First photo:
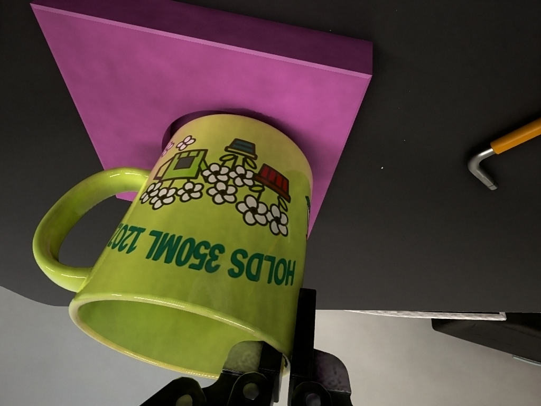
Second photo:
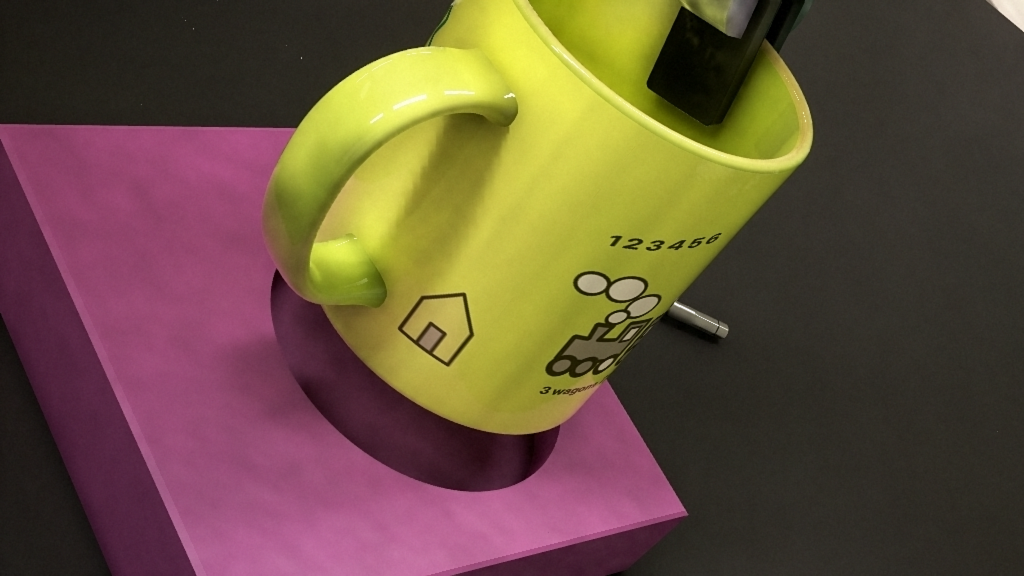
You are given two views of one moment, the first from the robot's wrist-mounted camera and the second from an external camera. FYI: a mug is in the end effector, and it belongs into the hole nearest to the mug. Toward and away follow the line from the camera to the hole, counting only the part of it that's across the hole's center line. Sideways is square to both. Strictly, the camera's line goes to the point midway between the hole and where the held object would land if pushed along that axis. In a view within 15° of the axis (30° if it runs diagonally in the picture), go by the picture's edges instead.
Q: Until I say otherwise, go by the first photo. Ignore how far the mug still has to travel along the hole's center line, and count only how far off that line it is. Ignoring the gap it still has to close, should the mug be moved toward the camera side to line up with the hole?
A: No
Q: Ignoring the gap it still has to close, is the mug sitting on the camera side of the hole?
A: Yes
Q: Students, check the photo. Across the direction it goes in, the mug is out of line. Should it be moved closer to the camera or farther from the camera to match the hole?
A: Farther
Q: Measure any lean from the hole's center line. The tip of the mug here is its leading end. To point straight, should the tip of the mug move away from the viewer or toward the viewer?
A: toward
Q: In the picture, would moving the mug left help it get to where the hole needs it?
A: Yes
